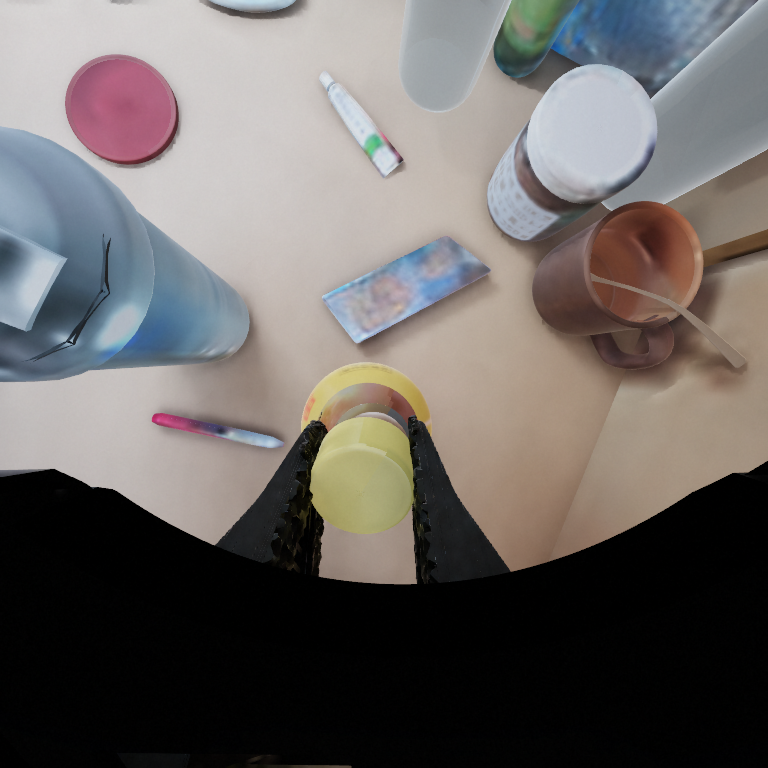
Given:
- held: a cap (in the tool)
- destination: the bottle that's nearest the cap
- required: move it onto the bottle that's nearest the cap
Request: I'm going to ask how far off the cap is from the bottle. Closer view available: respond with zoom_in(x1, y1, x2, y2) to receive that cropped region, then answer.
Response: zoom_in(310, 400, 470, 560)
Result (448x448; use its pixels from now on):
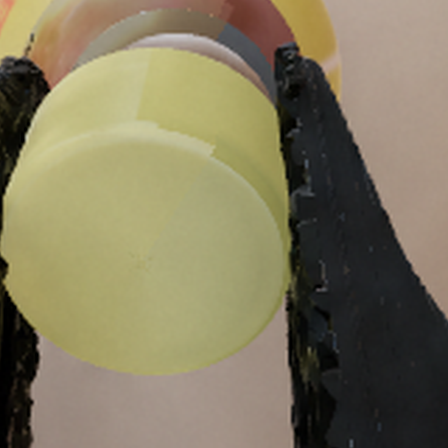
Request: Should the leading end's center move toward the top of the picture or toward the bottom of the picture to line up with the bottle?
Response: down
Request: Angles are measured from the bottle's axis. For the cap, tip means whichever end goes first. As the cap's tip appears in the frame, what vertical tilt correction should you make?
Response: Tip tilted down
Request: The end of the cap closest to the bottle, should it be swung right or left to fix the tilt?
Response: It should be swung left.
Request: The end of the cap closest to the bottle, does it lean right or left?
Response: It leans right.
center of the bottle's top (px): (179,145)
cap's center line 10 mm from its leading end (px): (149,220)
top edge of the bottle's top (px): (179,48)
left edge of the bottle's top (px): (81,147)
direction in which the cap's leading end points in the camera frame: [0.06, -0.35, 0.93]
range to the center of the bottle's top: 13.5 cm
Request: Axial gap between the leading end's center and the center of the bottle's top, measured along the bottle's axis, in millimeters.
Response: Can't tell exactly from nearly end-on: roughly 5 to 20 mm. A look from the side would help.
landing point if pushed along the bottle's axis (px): (154,137)
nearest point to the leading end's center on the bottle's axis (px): (188,176)
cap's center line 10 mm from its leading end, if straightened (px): (164,191)
